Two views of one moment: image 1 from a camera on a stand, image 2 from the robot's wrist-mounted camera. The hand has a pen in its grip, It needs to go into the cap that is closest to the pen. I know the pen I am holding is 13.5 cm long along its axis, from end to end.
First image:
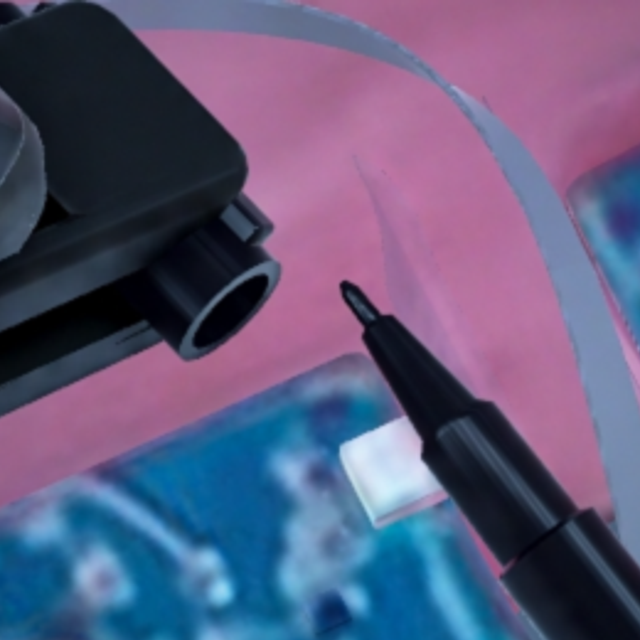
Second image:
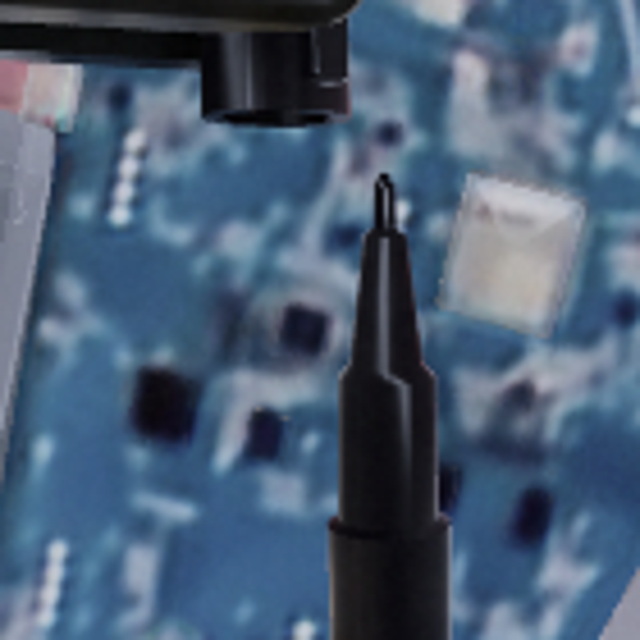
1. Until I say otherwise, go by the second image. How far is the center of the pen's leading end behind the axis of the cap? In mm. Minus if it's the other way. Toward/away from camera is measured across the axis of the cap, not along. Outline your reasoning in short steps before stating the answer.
The second image: leading end at (384, 172), cap at (276, 117)
The first image: leading end at (342, 282), cap at (229, 310)
Let g be the gap along the axis, d the offset away from the second image's camera, and s the offset to the right in the second image
s ≈ 7.8 mm
In the second image it looks 3.7 mm out along the axis: 0.99 g + 0.13 d = 3.7
In the first image it looks 8.1 mm across the axis (right is positive): -0.57 d + 0.82 s = 8.1
Solving: g = 4.1 mm, d = -3.0 mm
Final answer: -3.0
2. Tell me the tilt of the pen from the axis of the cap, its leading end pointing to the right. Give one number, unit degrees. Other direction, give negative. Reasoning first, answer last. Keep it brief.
Leading end at (384, 172)
30 mm back along its center line: (389, 565)
If it were straight, that would be at (383, 583)
The difference has a component of 7.8 px to the right
At about 13.1 px/mm, that's 7.8 / 13.1 = 0.6 mm
Its tail end leans asin(0.6 / 30) = 1° that way, so its leading end points to the left
Final answer: -1
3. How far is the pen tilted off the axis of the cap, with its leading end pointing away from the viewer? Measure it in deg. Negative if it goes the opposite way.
-12
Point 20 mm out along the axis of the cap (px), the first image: (395, 486)
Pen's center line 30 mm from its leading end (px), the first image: (572, 579)
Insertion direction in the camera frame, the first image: [-0.66, -0.70, 0.27]
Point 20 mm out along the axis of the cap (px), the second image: (279, 391)
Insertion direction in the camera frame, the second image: [0.01, -0.99, -0.14]
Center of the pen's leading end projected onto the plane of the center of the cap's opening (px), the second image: (384, 114)
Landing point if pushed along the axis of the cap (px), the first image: (308, 246)
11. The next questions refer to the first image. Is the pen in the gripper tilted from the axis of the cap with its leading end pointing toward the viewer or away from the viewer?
Toward
